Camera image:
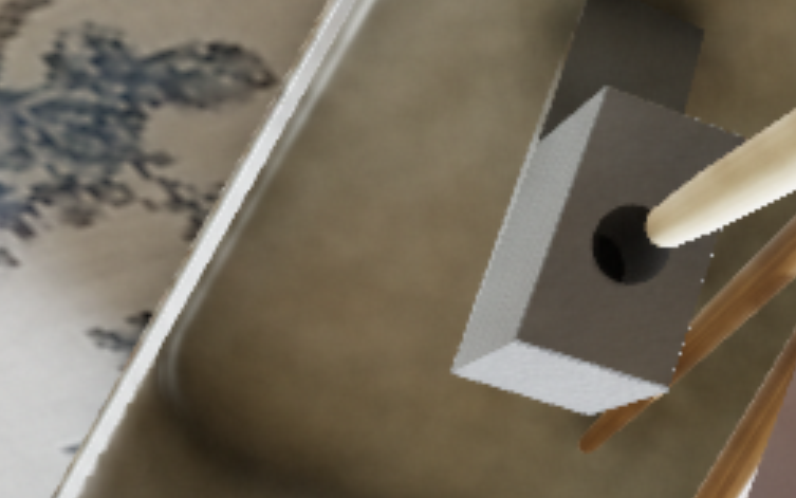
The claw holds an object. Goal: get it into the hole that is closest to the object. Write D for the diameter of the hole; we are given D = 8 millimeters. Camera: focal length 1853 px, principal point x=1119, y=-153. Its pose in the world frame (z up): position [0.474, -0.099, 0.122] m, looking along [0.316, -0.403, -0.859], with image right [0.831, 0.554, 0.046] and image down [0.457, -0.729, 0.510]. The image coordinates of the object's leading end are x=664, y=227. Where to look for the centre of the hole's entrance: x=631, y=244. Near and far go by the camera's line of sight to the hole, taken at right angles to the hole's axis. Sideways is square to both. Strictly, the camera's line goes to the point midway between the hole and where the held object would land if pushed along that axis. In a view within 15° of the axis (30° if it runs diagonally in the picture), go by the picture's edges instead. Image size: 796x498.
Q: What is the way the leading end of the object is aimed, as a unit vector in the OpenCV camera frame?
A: [-0.47, 0.33, 0.82]
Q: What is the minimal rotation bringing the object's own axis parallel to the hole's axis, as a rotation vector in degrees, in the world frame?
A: [0, 1, -1]
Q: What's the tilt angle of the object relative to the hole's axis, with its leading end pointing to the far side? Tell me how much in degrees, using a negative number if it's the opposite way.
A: 1
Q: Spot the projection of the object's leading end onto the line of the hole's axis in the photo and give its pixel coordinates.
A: x=693, y=210
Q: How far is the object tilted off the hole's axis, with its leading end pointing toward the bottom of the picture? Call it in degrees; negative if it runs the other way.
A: 1
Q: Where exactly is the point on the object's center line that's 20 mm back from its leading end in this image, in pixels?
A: x=729, y=189
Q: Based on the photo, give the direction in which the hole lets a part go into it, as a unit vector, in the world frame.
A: [0.00, -0.83, -0.55]
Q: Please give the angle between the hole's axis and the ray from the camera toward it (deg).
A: 17
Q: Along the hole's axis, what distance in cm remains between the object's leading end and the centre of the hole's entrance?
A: 2.07 cm
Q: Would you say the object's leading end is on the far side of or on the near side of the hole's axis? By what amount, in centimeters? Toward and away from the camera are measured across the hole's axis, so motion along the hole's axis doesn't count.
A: 0.32 cm to the near side
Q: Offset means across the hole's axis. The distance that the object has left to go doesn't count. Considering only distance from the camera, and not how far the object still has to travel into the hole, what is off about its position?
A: It is too close to the camera
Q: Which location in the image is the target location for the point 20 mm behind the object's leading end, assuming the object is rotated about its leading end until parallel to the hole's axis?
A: x=734, y=189
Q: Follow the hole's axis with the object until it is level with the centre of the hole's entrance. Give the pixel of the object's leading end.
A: x=604, y=260
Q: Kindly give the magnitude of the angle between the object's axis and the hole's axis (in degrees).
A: 1
